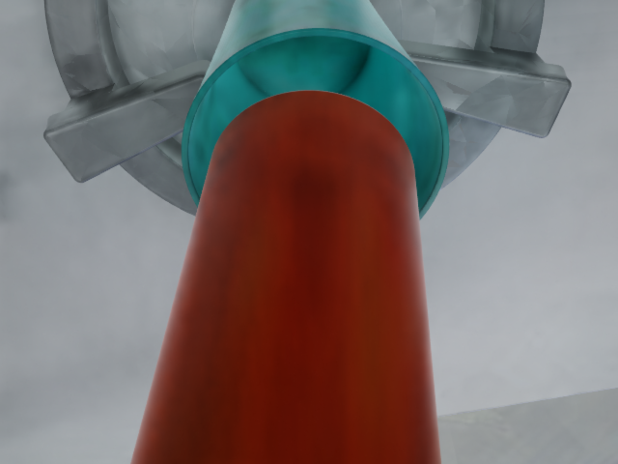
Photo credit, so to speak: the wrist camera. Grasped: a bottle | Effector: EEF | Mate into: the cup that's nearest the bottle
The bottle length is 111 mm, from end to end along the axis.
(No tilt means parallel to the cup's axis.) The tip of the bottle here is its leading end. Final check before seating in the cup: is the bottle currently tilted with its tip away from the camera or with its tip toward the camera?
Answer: It is tilted with its tip 4° toward the camera.
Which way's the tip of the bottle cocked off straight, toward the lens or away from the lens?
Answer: Toward
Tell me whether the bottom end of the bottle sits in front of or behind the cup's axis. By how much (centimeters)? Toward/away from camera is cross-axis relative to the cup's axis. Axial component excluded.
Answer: Behind, 0.06 cm
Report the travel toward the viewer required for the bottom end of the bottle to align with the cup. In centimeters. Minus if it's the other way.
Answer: 0.06
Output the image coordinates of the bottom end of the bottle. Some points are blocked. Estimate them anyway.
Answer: x=312, y=178
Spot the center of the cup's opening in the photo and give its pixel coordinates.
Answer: x=316, y=161
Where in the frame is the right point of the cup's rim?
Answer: x=443, y=149
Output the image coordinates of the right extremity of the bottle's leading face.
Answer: x=414, y=174
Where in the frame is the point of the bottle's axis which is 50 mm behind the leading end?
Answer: x=292, y=417
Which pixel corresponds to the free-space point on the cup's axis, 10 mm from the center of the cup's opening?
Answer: x=319, y=190
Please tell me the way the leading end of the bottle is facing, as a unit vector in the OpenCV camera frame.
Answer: [0.05, -0.63, 0.77]
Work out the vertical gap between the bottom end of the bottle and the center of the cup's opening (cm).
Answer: 0.48 cm
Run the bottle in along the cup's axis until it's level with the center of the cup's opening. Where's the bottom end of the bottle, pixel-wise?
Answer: x=310, y=164
